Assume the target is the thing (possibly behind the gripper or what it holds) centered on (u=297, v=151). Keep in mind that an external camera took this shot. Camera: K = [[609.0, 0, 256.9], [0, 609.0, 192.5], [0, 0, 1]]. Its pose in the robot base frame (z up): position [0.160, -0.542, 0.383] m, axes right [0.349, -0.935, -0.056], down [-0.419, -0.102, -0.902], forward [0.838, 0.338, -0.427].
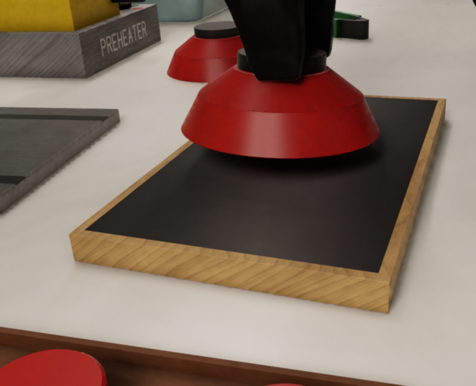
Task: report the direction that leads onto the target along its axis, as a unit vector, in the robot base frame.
[0.00, 0.00, -1.00]
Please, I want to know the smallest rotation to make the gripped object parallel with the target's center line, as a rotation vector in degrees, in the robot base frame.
[-2, -4, 0]
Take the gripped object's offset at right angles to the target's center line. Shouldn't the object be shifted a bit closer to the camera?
No
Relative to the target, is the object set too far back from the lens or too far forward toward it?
Too far forward toward the lens, 6.2 mm.
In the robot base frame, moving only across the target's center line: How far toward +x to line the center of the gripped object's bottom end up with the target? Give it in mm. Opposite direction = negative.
8.8
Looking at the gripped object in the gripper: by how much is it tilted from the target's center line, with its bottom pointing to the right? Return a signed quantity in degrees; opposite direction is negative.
-3.7
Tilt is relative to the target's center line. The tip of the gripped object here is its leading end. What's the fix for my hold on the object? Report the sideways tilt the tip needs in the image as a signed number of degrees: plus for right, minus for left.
3.7°
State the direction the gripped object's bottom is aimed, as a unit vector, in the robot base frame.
[-0.08, 0.04, -1.00]
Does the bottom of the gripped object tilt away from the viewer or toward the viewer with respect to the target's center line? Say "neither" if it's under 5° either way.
neither
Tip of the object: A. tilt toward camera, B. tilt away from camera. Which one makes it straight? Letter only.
B
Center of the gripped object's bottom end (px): (279, 127)
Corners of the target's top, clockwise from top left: (66, 234), (253, 89), (447, 98), (390, 283)
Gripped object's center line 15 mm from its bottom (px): (280, 99)
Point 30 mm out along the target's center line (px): (296, 99)
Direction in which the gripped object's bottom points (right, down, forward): [-0.01, 0.93, 0.37]
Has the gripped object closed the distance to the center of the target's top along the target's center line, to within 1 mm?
No
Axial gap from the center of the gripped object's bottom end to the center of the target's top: 17.2 mm
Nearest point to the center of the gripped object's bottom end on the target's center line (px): (296, 122)
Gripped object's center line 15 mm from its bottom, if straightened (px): (278, 100)
